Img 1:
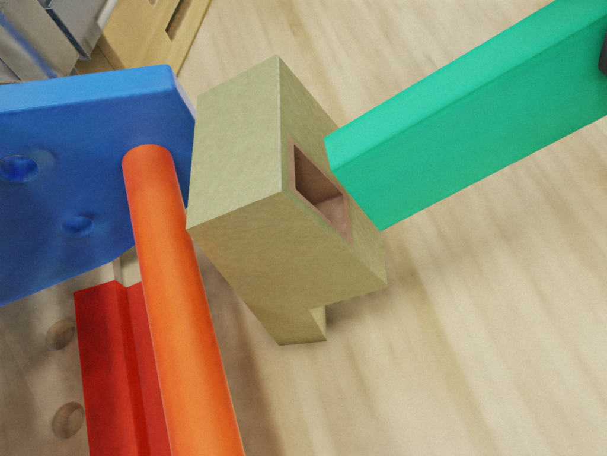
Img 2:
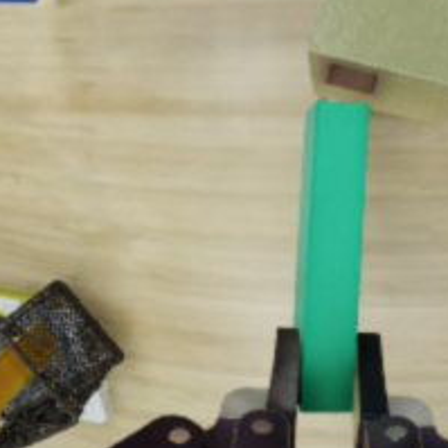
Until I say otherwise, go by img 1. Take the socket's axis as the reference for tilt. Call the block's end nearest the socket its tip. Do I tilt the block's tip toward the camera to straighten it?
No.

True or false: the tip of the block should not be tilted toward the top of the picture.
False

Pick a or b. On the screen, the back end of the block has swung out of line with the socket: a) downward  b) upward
b

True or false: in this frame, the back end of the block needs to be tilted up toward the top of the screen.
False

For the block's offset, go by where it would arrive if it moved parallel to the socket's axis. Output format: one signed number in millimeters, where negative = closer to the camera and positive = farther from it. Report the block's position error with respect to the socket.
-1.8

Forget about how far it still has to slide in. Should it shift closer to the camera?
No

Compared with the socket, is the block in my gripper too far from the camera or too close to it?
It's too close to the camera.

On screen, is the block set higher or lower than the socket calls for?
lower
